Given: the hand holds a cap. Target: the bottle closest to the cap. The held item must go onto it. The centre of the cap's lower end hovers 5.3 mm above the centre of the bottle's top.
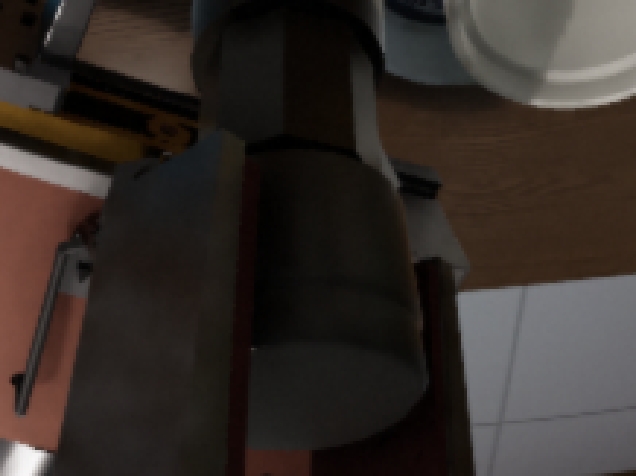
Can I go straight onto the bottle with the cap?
Not yet. Tilt the cap's back end 3° to the left, pivoting on its leading end. Then push it straight on.
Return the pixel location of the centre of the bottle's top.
(289, 194)
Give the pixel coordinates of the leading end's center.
(287, 224)
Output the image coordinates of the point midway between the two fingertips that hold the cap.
(286, 240)
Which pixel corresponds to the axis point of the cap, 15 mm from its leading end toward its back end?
(295, 320)
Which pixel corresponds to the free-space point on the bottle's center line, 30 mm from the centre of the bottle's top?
(291, 391)
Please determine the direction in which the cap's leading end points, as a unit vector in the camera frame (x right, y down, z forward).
[-0.09, -0.64, 0.76]
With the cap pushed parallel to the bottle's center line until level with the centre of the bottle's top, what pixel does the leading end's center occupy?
(287, 193)
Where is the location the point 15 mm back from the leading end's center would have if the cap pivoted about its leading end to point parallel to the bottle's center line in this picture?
(289, 321)
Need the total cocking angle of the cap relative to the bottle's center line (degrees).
3
